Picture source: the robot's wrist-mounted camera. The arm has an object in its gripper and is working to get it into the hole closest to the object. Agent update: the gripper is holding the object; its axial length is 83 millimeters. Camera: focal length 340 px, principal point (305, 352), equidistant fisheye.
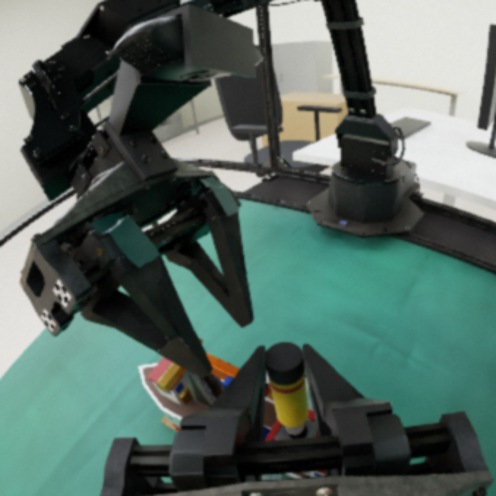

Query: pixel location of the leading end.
(295, 428)

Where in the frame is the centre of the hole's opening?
(298, 431)

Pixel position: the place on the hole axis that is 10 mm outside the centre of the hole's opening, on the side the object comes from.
(297, 425)

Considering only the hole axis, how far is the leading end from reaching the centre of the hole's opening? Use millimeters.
Hard to tell at this size: roughly 0 to 14 mm. A closer look would settle it.

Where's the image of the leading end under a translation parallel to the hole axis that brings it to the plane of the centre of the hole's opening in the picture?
(295, 429)

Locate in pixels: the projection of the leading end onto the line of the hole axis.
(298, 430)

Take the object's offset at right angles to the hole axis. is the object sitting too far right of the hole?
no

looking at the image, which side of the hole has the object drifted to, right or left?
left

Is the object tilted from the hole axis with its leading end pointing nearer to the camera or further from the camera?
nearer

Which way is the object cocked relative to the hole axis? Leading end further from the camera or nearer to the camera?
nearer

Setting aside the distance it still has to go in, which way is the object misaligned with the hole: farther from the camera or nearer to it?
Farther

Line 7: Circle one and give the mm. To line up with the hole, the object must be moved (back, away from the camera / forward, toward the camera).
Forward, toward the camera, 2 mm
